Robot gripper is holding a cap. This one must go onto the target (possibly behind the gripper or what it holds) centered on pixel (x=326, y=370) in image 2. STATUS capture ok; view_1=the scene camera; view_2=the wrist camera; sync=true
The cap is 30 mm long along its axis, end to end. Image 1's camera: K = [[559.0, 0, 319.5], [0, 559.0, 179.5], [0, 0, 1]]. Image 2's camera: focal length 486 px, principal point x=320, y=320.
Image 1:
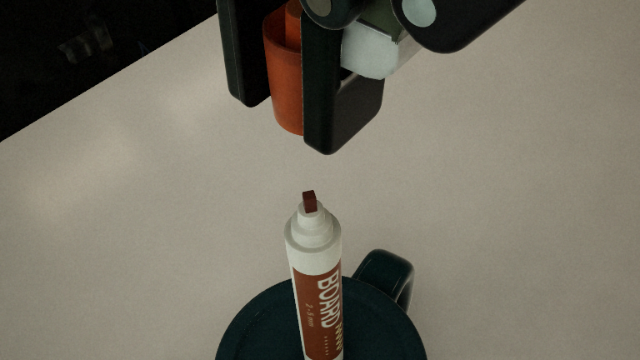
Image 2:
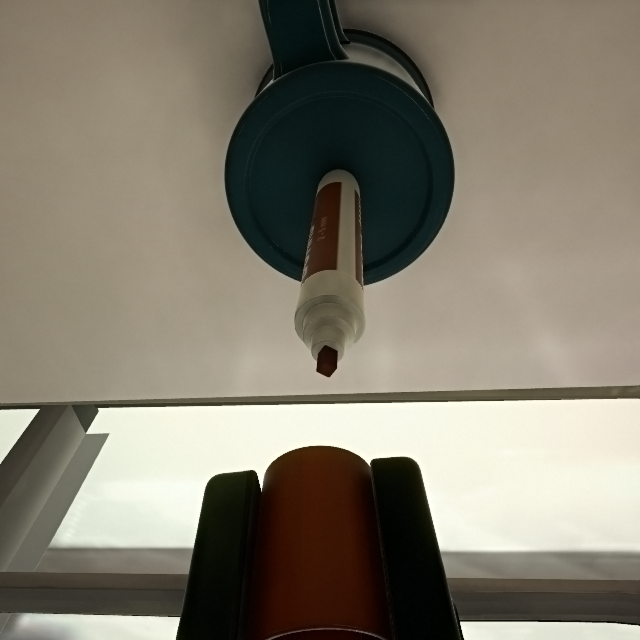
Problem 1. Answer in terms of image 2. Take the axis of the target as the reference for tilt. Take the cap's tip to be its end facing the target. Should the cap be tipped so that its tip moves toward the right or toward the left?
Its tip should move toward the right.
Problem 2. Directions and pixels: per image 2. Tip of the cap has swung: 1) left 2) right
1
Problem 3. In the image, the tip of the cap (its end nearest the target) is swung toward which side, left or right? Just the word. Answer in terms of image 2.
left
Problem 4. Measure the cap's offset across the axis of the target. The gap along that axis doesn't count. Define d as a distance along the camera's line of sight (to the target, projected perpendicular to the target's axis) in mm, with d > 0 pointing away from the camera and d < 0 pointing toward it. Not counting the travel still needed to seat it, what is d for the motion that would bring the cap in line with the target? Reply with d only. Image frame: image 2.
2.7
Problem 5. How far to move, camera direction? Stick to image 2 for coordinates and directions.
2.7 mm away from the camera.
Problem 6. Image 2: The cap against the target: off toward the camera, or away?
toward the camera
